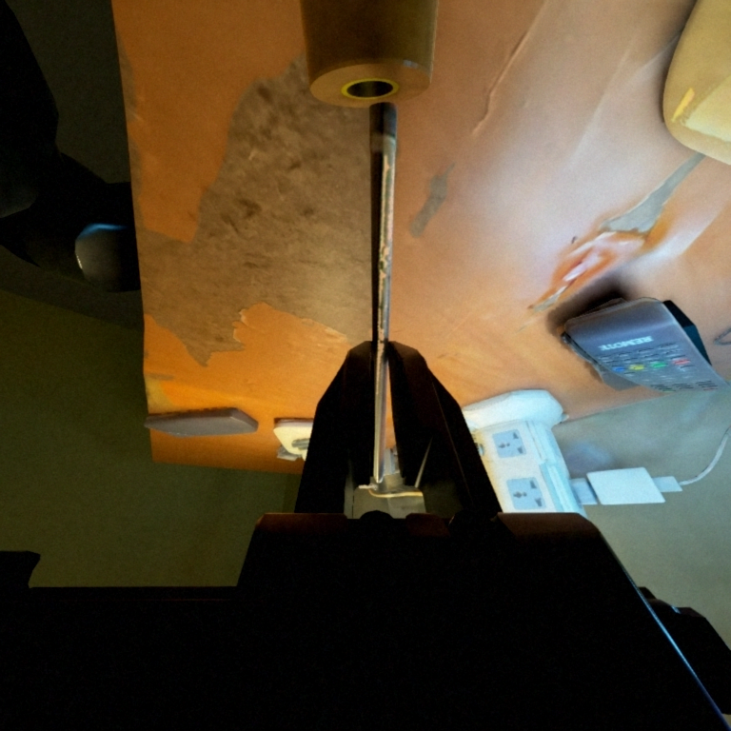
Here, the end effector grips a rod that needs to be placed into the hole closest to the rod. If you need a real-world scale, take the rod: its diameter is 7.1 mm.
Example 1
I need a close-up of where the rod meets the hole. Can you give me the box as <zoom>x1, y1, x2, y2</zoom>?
<zoom>240, 70, 470, 300</zoom>
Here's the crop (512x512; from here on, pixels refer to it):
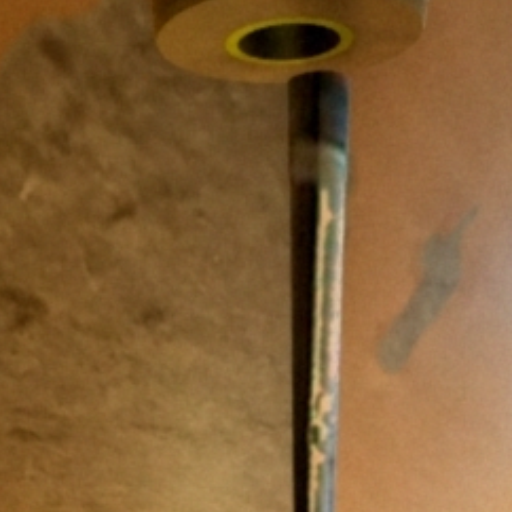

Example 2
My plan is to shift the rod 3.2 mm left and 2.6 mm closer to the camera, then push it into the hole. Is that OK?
Not yet. Tilt the rod's back end 2.3 degrees farther from the camera, pivoting on its leading end. Then make that move, and push it straight in.
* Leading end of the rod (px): (318, 82)
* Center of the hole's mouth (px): (289, 43)
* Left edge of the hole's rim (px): (237, 46)
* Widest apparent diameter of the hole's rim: 104 px
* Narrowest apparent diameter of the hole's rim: 37 px
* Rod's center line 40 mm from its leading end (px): (314, 452)
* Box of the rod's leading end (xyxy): [287, 70, 350, 92]
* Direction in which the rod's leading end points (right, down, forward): [-0.03, -0.82, -0.56]
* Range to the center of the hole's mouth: 8.6 cm
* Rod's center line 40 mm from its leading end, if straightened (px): (316, 450)
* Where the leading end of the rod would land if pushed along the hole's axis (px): (318, 49)
